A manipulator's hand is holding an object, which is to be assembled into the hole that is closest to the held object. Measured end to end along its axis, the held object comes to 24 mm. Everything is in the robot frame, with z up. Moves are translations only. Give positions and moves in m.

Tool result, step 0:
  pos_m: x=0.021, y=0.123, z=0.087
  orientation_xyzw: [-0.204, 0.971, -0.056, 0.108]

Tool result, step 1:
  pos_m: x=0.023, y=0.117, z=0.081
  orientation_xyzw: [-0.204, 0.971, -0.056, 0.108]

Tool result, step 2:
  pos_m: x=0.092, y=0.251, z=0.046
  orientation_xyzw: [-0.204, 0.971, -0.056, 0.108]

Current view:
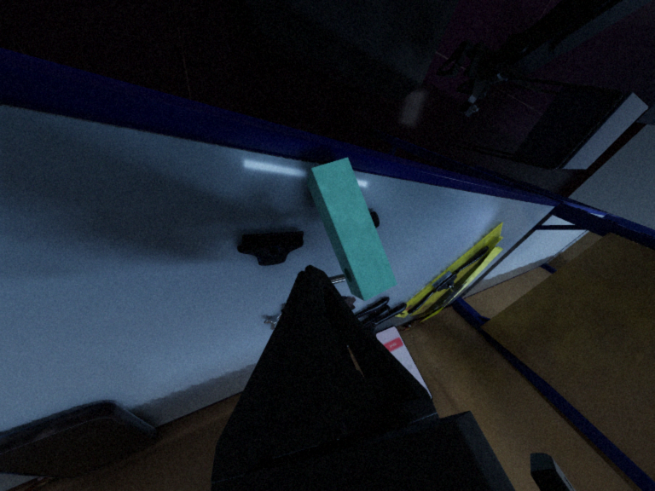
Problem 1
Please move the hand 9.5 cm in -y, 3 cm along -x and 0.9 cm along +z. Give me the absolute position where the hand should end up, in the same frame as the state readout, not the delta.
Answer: x=0.062, y=0.156, z=0.055

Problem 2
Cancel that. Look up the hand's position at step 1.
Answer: x=0.023, y=0.117, z=0.081

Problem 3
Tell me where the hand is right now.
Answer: x=0.092, y=0.251, z=0.046
